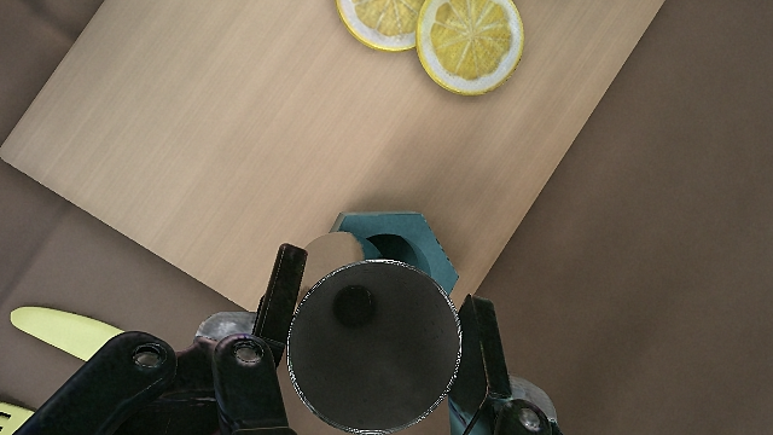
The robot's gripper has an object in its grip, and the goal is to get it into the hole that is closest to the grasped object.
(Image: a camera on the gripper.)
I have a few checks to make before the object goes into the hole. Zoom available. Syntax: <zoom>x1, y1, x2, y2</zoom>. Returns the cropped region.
<zoom>180, 140, 470, 430</zoom>
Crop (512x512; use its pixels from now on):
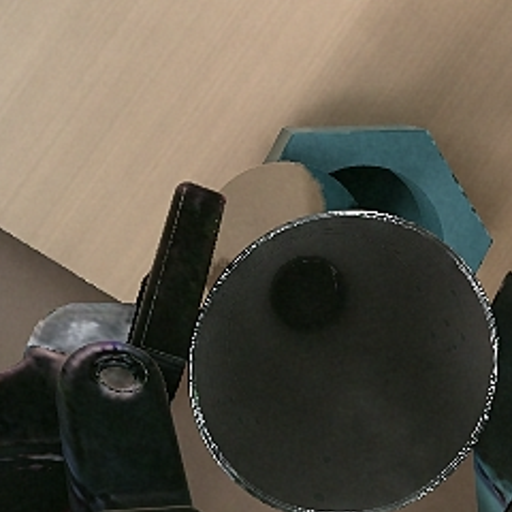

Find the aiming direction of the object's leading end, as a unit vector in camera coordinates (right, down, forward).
[-0.16, -0.05, 0.99]

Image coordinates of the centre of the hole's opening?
(363, 247)

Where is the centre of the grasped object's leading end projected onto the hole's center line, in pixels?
(368, 253)

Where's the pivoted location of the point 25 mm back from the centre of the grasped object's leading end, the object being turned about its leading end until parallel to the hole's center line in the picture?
(292, 263)

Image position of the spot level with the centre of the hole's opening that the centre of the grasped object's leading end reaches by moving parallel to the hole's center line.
(280, 241)

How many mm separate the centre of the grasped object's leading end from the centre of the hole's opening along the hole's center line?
Unclear when looking along the axis: probably 0 to 20 mm. A side view would help.

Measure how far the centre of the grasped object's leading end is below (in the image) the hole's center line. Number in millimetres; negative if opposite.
-2

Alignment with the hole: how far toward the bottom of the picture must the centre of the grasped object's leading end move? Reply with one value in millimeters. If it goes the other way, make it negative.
2

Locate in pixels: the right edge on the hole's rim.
(443, 245)
